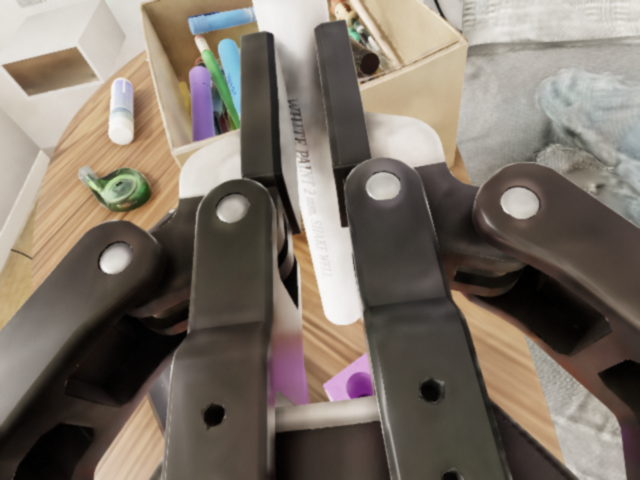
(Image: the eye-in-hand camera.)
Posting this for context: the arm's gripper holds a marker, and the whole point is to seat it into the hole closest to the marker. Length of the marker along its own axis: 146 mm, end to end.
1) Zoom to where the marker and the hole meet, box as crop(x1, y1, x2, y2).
crop(230, 170, 530, 470)
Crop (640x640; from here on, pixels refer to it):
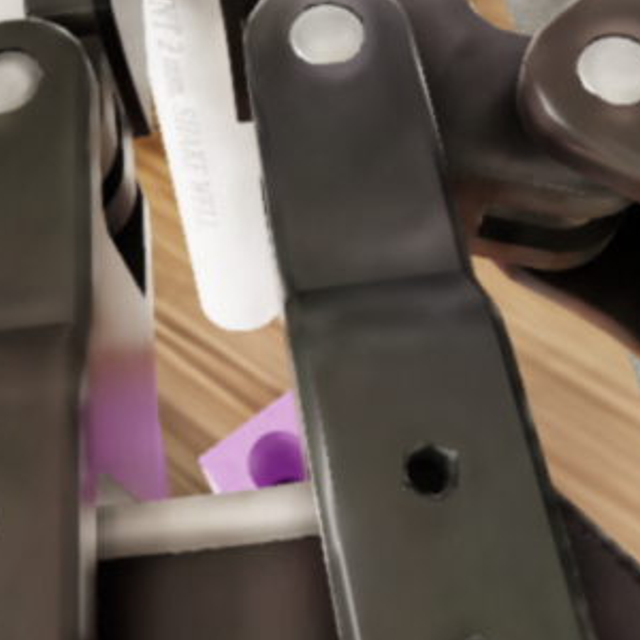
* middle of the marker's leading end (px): [243, 300]
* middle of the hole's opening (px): [280, 464]
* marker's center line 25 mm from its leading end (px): [224, 188]
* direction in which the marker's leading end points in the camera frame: [0.15, 0.75, 0.64]
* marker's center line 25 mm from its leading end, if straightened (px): [223, 218]
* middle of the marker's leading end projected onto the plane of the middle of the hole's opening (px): [282, 455]

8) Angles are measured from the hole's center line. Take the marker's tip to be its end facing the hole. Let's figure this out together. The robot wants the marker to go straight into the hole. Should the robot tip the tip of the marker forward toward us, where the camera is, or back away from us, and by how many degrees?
Back away from us, 12.3 degrees.

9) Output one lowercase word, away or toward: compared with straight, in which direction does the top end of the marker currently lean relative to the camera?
away

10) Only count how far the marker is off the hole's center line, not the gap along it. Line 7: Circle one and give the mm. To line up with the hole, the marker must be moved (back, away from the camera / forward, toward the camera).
Forward, toward the camera, 2 mm

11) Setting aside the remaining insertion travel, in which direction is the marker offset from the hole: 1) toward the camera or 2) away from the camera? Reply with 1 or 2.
2
